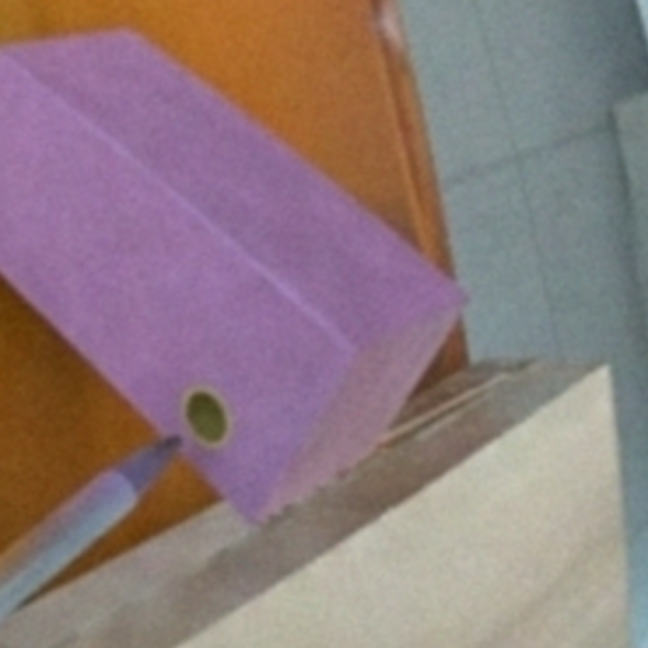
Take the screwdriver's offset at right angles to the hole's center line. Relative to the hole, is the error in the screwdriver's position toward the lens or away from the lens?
Away from the lens
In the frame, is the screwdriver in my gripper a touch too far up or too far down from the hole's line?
down
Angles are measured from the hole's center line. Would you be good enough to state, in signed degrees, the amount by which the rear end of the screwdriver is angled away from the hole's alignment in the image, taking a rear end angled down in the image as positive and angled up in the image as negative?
+10.2°
